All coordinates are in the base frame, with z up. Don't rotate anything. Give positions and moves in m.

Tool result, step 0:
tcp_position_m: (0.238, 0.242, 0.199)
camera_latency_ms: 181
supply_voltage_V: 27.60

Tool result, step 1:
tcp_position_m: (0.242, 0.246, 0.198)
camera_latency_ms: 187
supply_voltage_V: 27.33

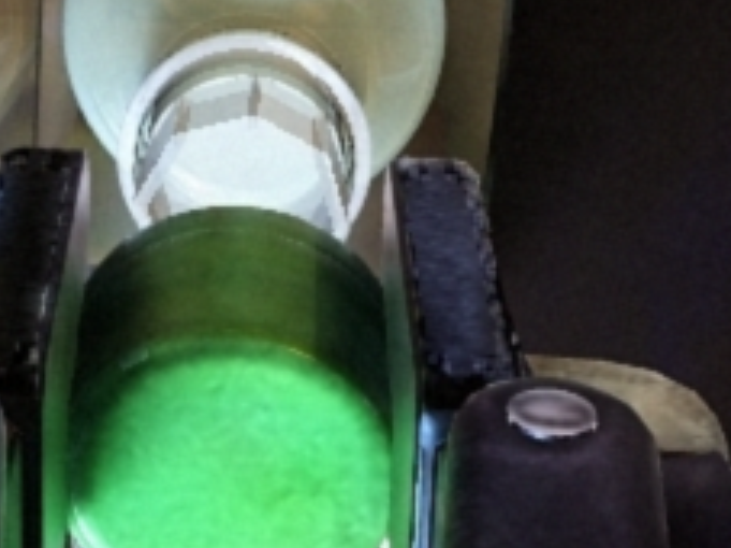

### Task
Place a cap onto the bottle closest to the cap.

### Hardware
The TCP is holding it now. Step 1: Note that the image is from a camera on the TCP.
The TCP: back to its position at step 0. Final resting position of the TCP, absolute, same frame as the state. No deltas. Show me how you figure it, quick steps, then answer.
Now at (0.242, 0.246, 0.198)
Move by (-0.004, -0.004, 0.001)
x: 0.242 - 0.004 = 0.238
y: 0.246 - 0.004 = 0.242
z: 0.198 + 0.001 = 0.199
So: (0.238, 0.242, 0.199)
